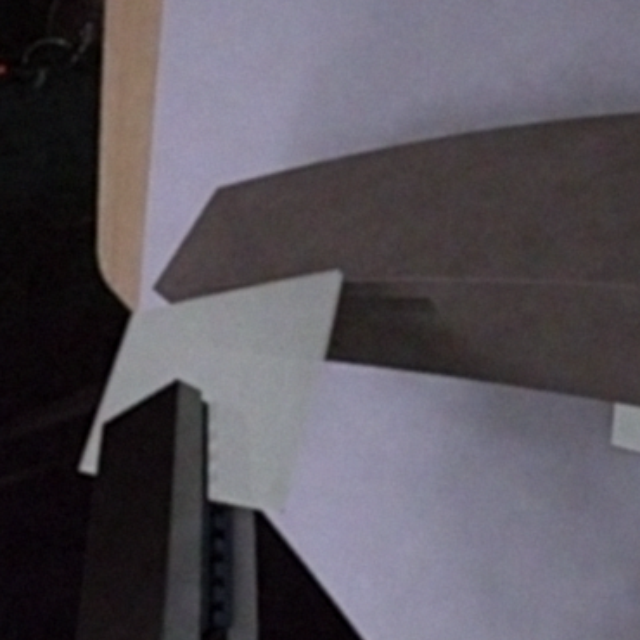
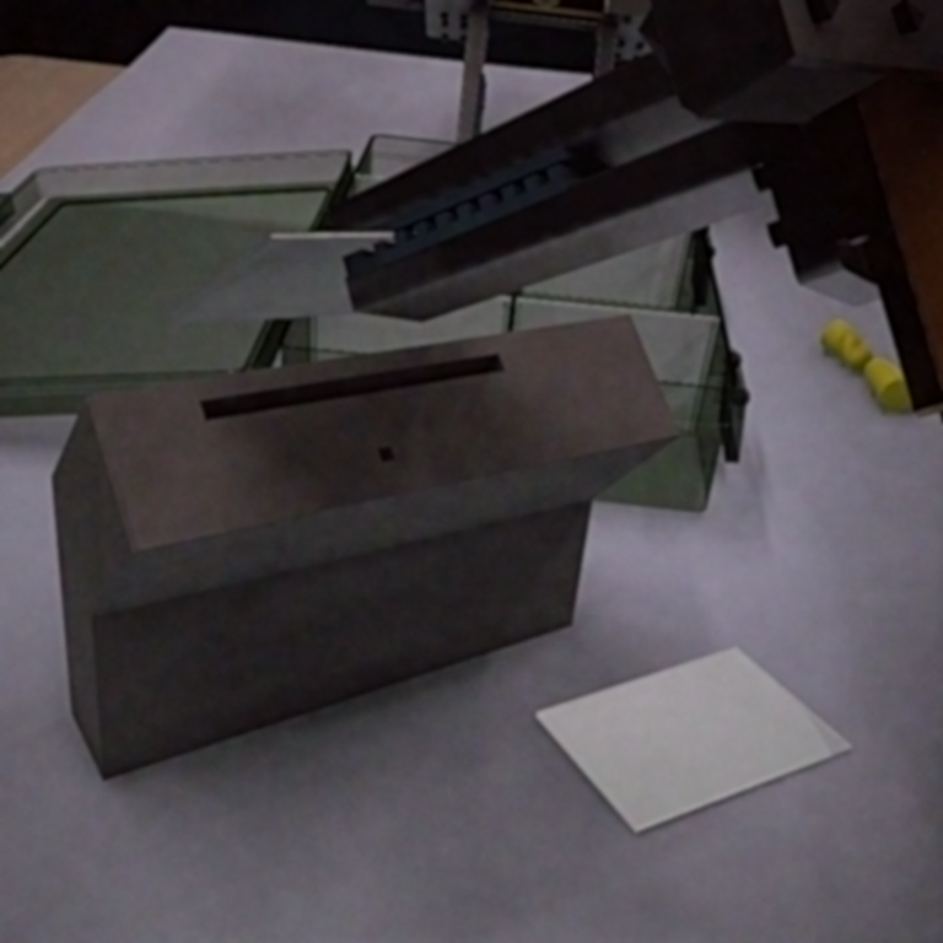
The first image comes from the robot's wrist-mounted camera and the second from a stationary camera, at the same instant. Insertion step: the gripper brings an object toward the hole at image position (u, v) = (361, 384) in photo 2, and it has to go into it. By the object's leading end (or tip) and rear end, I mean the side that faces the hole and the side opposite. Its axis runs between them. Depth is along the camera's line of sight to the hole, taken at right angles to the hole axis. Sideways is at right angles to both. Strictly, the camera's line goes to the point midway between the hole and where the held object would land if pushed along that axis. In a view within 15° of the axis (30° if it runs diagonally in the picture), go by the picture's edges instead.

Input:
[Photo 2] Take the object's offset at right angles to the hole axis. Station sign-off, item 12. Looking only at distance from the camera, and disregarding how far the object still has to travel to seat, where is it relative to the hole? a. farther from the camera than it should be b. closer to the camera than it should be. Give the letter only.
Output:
a
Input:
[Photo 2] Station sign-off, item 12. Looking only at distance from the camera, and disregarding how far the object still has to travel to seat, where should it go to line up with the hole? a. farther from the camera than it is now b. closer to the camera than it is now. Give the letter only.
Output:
b
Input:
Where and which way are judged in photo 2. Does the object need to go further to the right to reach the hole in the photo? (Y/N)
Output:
Y
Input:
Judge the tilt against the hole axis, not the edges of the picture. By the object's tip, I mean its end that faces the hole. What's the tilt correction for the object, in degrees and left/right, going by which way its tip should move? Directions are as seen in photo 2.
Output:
14° right
